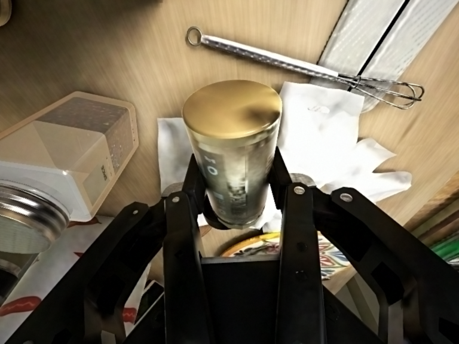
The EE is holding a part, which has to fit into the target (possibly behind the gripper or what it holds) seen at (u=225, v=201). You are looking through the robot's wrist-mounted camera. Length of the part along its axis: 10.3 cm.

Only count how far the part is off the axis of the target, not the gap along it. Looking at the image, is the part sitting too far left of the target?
No

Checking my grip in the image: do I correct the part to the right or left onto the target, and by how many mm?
Left, 12.0 mm

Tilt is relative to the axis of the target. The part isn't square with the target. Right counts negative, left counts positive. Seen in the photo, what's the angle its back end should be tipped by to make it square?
2.0°

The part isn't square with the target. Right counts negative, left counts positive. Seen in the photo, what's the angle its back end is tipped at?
-2.0°

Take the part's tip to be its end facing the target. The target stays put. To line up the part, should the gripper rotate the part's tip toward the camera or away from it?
Rotate the tip 13.1° toward the camera.

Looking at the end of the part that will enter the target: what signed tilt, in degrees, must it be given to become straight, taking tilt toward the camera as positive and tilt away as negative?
13.1°

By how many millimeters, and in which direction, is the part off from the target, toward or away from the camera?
18.5 mm toward the camera
